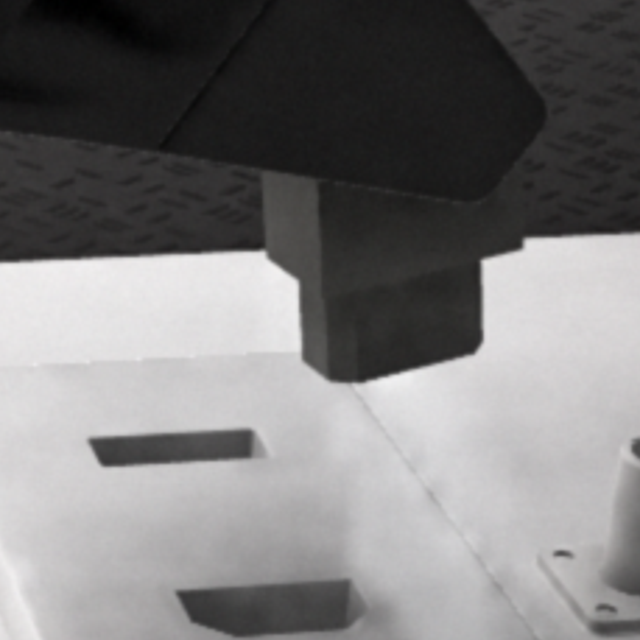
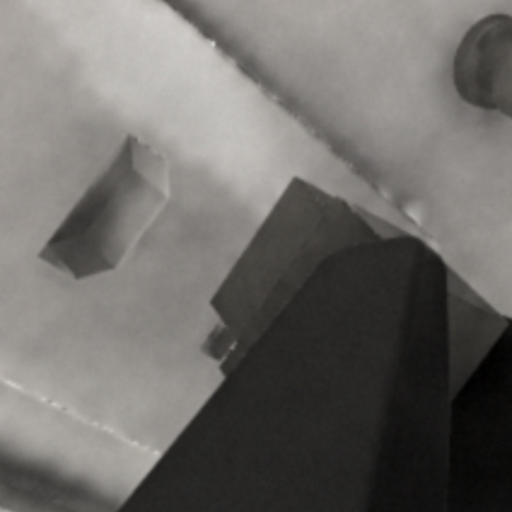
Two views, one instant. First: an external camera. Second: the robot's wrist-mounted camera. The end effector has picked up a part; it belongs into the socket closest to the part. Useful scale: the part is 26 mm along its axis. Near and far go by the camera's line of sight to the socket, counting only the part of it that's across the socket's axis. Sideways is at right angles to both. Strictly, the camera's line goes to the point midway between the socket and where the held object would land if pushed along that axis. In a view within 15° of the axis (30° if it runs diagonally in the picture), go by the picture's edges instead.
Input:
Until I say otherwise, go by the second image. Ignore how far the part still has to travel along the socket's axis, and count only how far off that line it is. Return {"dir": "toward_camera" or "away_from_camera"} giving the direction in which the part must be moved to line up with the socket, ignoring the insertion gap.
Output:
{"dir": "toward_camera"}

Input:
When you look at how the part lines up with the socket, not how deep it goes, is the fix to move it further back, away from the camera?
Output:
No

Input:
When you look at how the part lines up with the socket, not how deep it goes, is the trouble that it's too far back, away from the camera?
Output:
Yes

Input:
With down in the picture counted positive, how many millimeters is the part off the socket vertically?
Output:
-9.1 mm

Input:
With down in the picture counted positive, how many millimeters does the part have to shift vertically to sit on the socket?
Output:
9.1 mm

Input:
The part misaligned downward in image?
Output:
No

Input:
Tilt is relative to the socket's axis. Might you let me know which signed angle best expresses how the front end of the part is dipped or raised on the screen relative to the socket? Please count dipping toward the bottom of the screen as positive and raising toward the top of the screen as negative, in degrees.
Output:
-7.6°

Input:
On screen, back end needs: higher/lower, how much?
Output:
Higher, 7.6°
